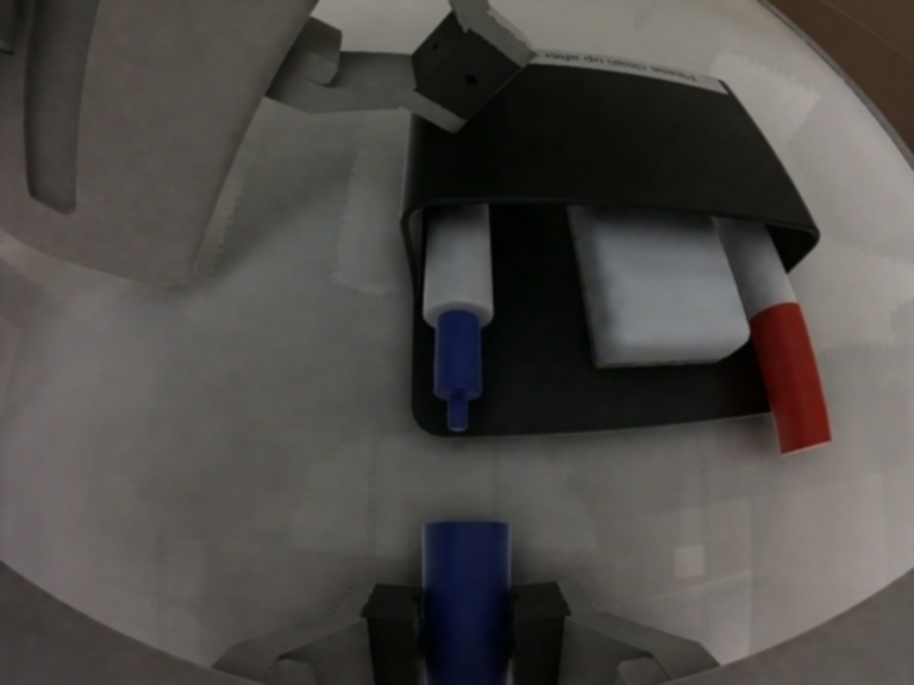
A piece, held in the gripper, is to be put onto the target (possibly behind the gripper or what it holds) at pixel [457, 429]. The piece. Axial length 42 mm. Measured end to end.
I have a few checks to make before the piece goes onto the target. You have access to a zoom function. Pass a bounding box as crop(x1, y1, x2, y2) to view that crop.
crop(220, 290, 590, 660)
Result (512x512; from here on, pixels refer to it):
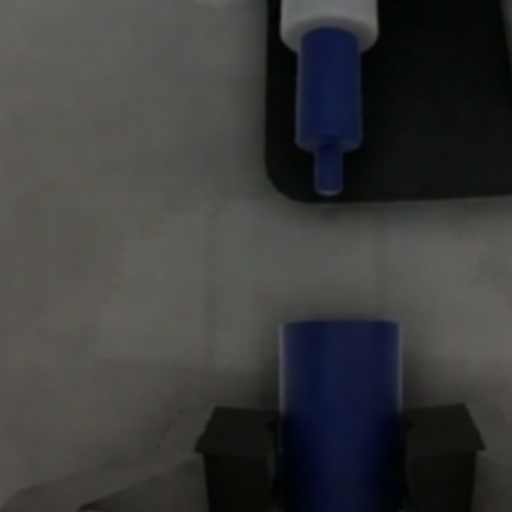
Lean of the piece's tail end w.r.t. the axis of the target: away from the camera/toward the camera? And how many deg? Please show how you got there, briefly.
Leading end at (340, 326)
20 mm back along its center line: (341, 450)
If it were straight, that would be at (342, 447)
The difference has a component of 4.4 px toward the camera
At about 1.56 px/mm, that's 4.4 / 1.56 = 2.8 mm
Its tail end leans asin(2.8 / 20) = 8° that way, so its leading end points away from the camera
=> Toward, 8 degrees
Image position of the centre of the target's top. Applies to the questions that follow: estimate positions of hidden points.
(328, 192)
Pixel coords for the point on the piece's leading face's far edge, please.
(340, 331)
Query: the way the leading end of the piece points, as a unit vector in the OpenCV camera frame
[0.00, -0.86, 0.52]
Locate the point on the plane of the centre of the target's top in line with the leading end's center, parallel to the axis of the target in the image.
(338, 192)
